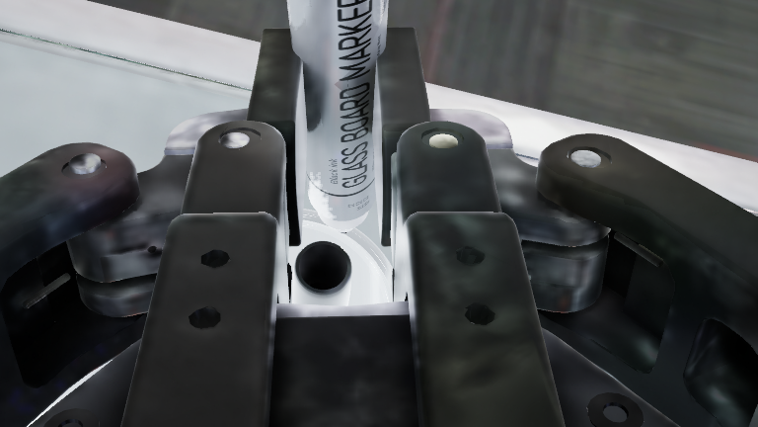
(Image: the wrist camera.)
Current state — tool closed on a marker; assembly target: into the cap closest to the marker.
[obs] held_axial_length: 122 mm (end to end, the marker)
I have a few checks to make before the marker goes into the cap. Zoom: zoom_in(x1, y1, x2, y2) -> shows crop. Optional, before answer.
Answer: zoom_in(290, 190, 430, 330)
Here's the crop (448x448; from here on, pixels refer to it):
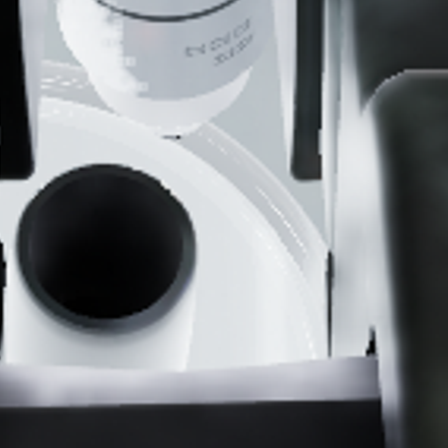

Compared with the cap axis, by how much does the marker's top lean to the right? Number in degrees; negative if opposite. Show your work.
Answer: Lower end at (171, 130)
20 mm back along its center line: (168, 23)
If it were straight, that would be at (188, 24)
The difference has a component of 19.6 px to the left
At about 13.94 px/mm, that's 19.6 / 13.94 = 1.4 mm
Its top leans asin(1.4 / 20) = 4° that way, so its lower end points to the right
Answer: -4

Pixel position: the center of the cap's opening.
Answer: (105, 246)

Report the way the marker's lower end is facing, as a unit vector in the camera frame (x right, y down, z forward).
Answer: [-0.03, 0.40, 0.92]

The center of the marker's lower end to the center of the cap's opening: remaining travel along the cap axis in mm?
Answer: 27.6 mm

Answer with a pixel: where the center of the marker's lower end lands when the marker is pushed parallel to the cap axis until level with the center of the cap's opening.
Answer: (151, 251)

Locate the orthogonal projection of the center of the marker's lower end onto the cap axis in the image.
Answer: (119, 124)

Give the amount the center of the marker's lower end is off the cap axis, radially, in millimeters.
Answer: 4.0 mm
